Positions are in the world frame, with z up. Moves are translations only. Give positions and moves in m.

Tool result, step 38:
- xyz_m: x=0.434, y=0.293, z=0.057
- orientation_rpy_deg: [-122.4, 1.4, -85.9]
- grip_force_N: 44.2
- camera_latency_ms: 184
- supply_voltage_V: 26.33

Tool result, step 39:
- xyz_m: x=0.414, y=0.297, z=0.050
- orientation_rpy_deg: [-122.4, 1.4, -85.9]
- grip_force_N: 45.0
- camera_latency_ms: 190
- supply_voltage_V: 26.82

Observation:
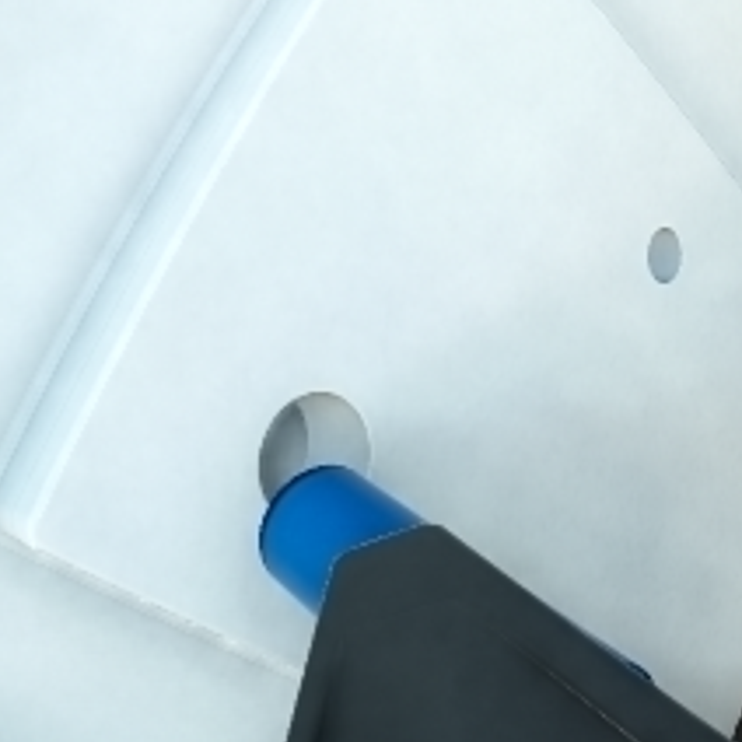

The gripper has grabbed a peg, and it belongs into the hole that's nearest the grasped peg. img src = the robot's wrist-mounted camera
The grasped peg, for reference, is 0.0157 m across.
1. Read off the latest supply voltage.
26.82 V
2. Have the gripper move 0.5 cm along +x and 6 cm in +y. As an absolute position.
x=0.419, y=0.357, z=0.050
